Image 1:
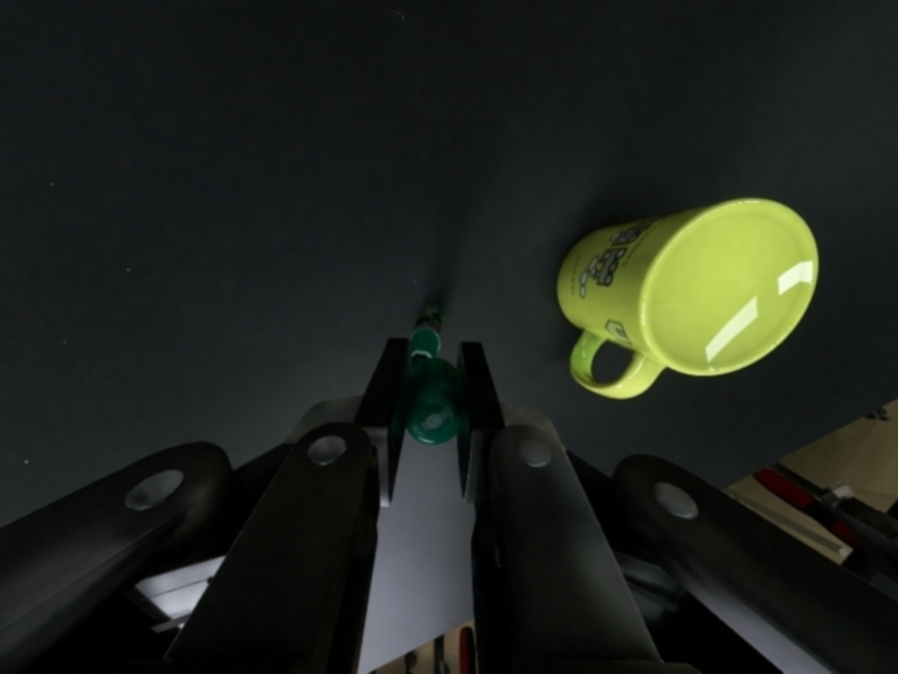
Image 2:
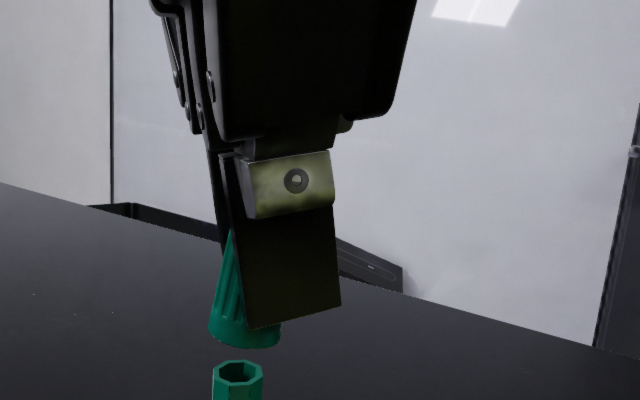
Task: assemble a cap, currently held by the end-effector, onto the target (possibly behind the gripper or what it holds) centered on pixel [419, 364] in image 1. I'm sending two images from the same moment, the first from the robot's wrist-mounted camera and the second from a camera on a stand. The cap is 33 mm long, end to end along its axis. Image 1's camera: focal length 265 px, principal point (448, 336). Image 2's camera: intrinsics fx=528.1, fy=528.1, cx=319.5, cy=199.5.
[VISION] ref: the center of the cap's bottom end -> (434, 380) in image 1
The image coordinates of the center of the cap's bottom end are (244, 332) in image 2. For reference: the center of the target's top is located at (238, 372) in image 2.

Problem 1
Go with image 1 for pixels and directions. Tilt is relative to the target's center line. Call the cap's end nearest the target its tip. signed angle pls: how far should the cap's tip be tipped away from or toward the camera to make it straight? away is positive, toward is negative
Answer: -8°

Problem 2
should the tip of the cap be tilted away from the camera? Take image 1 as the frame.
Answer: no

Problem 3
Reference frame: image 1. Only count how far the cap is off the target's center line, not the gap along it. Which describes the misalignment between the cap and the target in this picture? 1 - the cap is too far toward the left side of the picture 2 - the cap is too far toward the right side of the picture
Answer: 2

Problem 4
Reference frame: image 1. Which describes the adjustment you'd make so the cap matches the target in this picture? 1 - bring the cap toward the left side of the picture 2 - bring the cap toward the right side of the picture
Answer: 1

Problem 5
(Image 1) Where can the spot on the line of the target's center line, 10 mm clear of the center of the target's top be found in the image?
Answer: (417, 374)

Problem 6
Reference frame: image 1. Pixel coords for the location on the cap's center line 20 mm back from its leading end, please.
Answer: (434, 400)

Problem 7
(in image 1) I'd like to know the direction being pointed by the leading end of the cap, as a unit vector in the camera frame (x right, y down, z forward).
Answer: [-0.05, -0.13, 0.99]

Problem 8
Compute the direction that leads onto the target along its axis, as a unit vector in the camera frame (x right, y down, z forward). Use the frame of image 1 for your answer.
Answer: [-0.02, -0.26, 0.97]

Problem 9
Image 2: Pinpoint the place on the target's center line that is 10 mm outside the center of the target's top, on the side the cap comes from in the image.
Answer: (239, 335)

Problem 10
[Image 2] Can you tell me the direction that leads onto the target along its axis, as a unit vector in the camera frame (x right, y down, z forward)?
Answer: [-0.07, 0.98, 0.21]

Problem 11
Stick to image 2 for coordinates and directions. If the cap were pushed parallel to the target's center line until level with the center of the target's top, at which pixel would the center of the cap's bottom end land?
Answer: (242, 386)

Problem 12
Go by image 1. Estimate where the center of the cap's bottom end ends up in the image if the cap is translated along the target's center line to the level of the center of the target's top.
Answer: (436, 365)
